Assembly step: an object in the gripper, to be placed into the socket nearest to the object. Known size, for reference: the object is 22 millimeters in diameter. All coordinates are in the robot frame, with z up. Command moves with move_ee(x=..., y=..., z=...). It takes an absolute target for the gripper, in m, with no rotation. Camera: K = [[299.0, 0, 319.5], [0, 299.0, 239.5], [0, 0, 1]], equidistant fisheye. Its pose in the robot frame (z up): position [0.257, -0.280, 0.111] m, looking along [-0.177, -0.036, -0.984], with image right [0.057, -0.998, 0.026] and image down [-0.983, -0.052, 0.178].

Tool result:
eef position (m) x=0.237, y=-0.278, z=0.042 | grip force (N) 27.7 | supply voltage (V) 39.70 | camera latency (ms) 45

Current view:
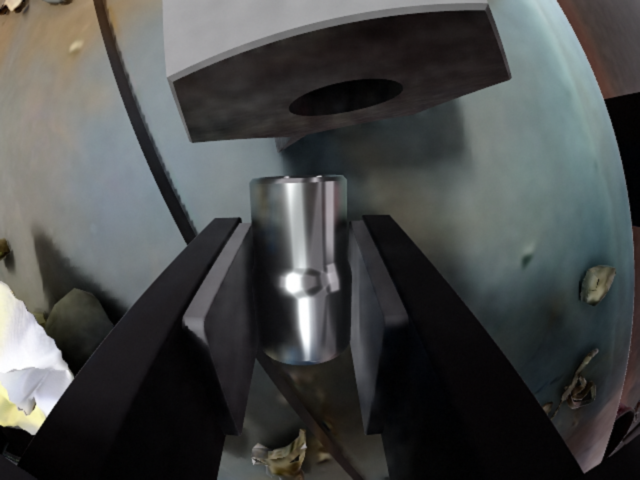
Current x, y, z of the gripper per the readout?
x=0.237, y=-0.278, z=0.042
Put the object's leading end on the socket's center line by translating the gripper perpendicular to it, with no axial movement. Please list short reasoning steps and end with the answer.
Now at x=0.237, y=-0.278, z=0.042
Move by x=0.003, y=-0.012, z=0.000
x: 0.237 + 0.003 = 0.240
y: -0.278 - 0.012 = -0.290
z: 0.042 + 0.000 = 0.042
Answer: move_ee(x=0.240, y=-0.290, z=0.042)
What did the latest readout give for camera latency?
45 ms
